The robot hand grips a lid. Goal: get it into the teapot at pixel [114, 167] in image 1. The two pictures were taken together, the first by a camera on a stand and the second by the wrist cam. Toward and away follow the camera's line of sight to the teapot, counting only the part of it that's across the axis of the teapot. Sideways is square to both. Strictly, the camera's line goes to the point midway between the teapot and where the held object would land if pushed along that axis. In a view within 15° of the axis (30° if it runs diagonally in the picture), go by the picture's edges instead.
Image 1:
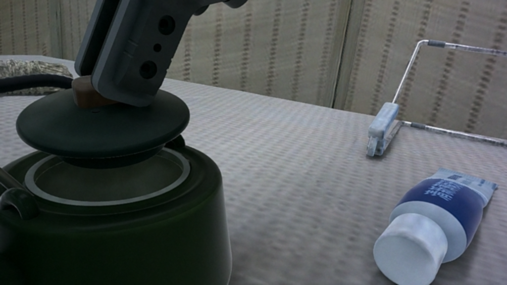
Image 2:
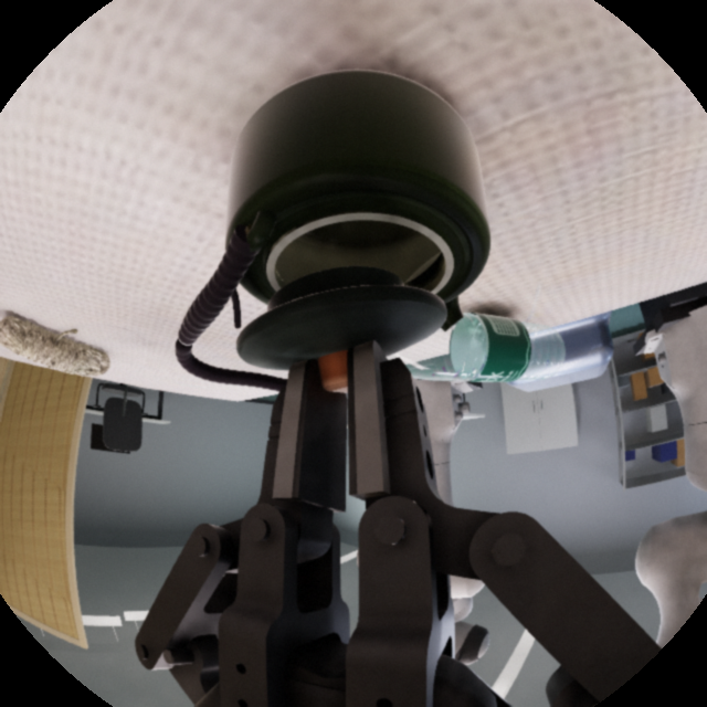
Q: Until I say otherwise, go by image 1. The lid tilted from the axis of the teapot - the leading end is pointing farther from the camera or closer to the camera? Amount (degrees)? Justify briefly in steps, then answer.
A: Leading end at [113, 140]
10 mm back along its center line: [110, 118]
If it were straight, that would be at [111, 117]
The difference has a component of 1.1 px closer to the camera
At about 0.69 px/mm, that's 1.1 / 0.69 = 1.6 mm
Its rear end leans asin(1.6 / 10) = 9° that way, so its leading end points farther from the camera
Answer: Farther, 9°
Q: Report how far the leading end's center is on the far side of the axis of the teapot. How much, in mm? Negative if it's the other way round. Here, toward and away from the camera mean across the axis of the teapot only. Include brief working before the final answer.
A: Image 1: leading end at [113, 140], teapot at [114, 167]
Image 2: leading end at [336, 302], teapot at [360, 278]
Let g be the gap along the axis, d the offset away from image 1's camera, and s the offset to the right in image 1
s ≈ 0.2 mm
In image 1 it looks 10.7 mm out along the axis: 0.92 g + 0.4 d = 10.7
In image 2 it looks -7.7 mm across the axis (right is positive): -1.0 d + 0.02 s = -7.7
Solving: g = 8.3 mm, d = 7.7 mm
Answer: 7.7
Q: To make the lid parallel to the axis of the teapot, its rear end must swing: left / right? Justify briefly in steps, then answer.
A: Leading end at [113, 140]
10 mm back along its center line: [110, 118]
If it were straight, that would be at [111, 117]
The difference has a component of 1.6 px left
At about 2.75 px/mm, that's 1.6 / 2.75 = 0.6 mm
Its rear end leans asin(0.6 / 10) = 3° that way, so its leading end points right
Answer: Right
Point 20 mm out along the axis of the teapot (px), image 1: [111, 118]
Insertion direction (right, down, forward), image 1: [-0.09, 0.94, 0.33]
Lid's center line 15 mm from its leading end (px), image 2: [345, 349]
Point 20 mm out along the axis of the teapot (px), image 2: [363, 337]
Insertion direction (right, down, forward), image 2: [-0.03, -0.96, 0.29]
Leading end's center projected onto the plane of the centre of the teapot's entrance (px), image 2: [336, 278]
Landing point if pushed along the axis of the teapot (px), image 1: [114, 159]
